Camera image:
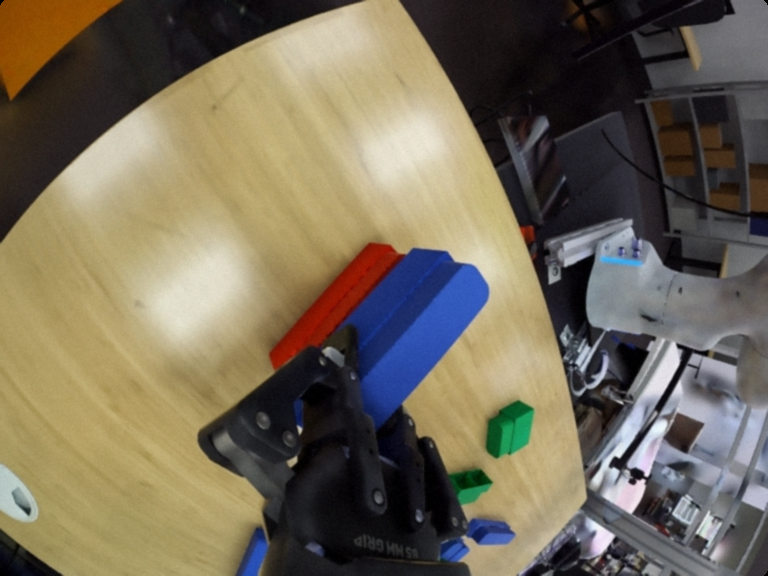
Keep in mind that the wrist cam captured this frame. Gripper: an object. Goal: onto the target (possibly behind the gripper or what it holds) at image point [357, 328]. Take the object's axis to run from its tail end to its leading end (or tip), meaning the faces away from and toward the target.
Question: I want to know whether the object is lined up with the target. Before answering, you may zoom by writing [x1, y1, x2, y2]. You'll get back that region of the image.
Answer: [170, 190, 470, 490]
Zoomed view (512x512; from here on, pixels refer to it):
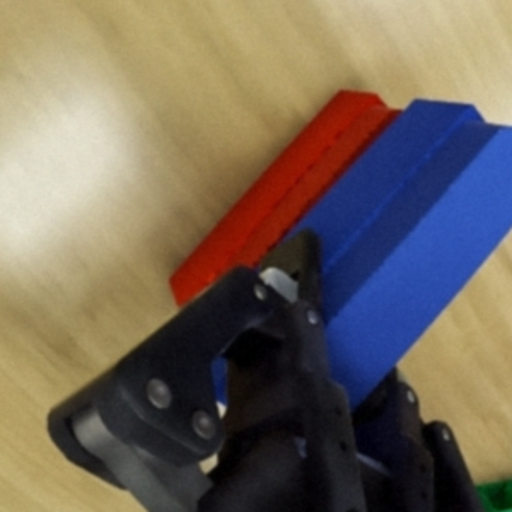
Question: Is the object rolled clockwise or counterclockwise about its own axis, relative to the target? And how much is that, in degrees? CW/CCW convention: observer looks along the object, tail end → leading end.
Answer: clockwise, 1°
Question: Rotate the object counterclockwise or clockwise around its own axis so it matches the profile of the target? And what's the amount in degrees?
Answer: counterclockwise, 1°
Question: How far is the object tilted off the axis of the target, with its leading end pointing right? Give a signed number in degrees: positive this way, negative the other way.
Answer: 1
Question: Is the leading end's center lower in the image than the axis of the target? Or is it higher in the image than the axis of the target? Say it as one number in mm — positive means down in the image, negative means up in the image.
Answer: -0.5
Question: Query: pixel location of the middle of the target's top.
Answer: [320, 237]
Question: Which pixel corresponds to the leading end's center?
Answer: [330, 243]
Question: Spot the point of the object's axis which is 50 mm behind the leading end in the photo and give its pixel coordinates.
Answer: [392, 289]
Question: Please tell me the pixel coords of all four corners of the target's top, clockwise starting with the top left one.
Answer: [398, 99], [438, 147], [244, 370], [190, 333]
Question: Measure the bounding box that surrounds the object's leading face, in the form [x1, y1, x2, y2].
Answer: [187, 97, 459, 385]
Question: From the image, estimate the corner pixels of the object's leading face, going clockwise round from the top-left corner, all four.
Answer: [415, 97], [459, 152], [247, 385], [187, 342]
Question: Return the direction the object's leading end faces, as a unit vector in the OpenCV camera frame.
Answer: [-0.42, -0.15, 0.89]
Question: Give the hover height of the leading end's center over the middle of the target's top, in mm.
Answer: 10.9 mm
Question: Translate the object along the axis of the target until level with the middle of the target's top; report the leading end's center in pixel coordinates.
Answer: [319, 236]
